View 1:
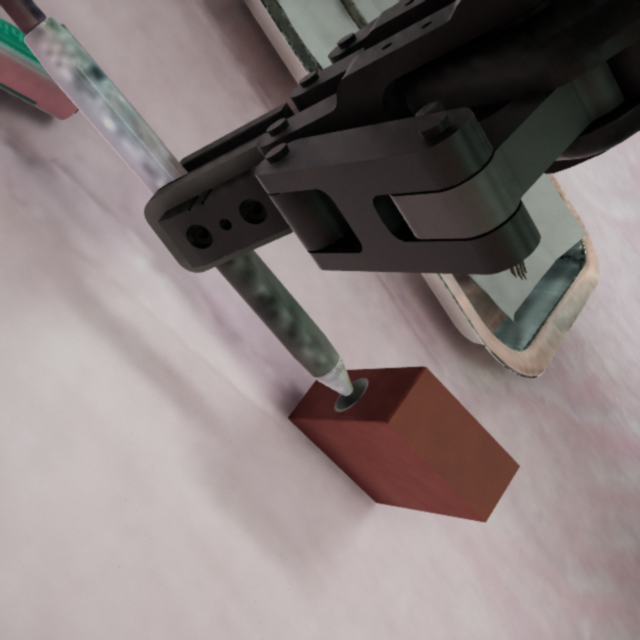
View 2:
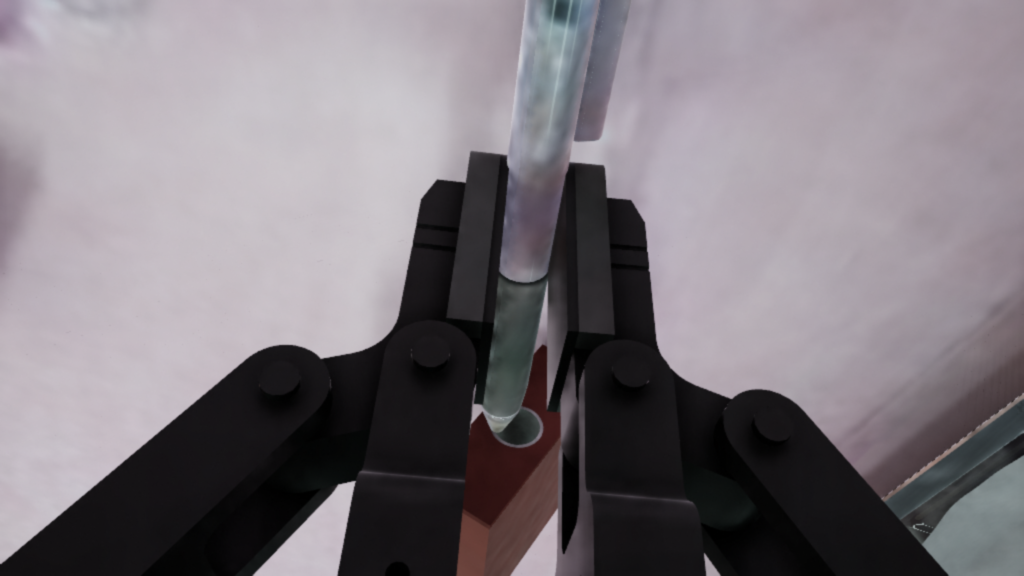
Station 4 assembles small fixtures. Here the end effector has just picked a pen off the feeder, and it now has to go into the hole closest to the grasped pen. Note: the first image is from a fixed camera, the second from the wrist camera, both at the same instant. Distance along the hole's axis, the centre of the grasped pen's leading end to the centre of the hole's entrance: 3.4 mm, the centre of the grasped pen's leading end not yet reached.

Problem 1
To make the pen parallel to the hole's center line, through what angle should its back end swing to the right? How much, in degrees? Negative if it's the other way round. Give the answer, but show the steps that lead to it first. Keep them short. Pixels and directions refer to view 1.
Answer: Leading end at (349, 392)
50 mm back along its center line: (234, 258)
If it were straight, that would be at (223, 266)
The difference has a component of 13.5 px to the right
At about 3.89 px/mm, that's 13.5 / 3.89 = 3.5 mm
Its back end leans asin(3.5 / 50) = 4° that way, so its leading end points to the left
Final answer: -4

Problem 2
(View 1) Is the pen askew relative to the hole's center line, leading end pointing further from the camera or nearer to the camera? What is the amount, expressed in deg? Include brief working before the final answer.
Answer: Leading end at (349, 392)
50 mm back along its center line: (234, 258)
If it were straight, that would be at (223, 266)
The difference has a component of 1.5 px nearer to the camera
At about 0.85 px/mm, that's 1.5 / 0.85 = 1.8 mm
Its back end leans asin(1.8 / 50) = 2° that way, so its leading end points further from the camera
Final answer: Further, 2 deg

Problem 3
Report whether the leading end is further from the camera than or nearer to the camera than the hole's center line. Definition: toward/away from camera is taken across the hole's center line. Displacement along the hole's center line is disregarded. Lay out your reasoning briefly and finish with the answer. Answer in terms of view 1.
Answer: View 1: leading end at (349, 392), hole at (351, 394)
View 2: leading end at (496, 427), hole at (516, 426)
Let g be the gap along the axis, d the offset away from view 1's camera, and s the offset to the right in view 1
s ≈ 0.0 mm
In view 1 it looks 0.7 mm out along the axis: 0.92 g + 0.4 d = 0.7
In view 2 it looks -4.5 mm across the axis (right is positive): 0.74 d + 0.68 s = -4.5
Solving: g = 3.4 mm, d = -6.1 mm
Final answer: Nearer
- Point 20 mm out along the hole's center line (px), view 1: (304, 347)
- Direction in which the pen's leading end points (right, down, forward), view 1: [0.60, 0.72, 0.35]
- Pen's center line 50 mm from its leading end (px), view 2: (519, 276)
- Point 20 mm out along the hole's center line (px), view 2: (525, 368)
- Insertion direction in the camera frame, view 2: [-0.09, 0.75, 0.66]
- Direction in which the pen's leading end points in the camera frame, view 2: [-0.10, 0.69, 0.72]
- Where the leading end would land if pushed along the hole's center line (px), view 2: (495, 436)
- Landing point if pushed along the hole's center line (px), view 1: (357, 400)

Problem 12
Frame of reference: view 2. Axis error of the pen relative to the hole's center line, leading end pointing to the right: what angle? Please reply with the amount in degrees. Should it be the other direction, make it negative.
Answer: -1

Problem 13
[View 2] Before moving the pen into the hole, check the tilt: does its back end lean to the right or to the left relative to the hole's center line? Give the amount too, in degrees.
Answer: Right, 1 deg

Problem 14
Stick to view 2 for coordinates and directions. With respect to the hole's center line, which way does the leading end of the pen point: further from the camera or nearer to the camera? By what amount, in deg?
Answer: Further, 4 deg

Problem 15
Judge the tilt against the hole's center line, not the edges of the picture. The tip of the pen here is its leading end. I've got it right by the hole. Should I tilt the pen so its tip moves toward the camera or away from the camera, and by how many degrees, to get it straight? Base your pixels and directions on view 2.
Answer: Tip toward the camera, 4°
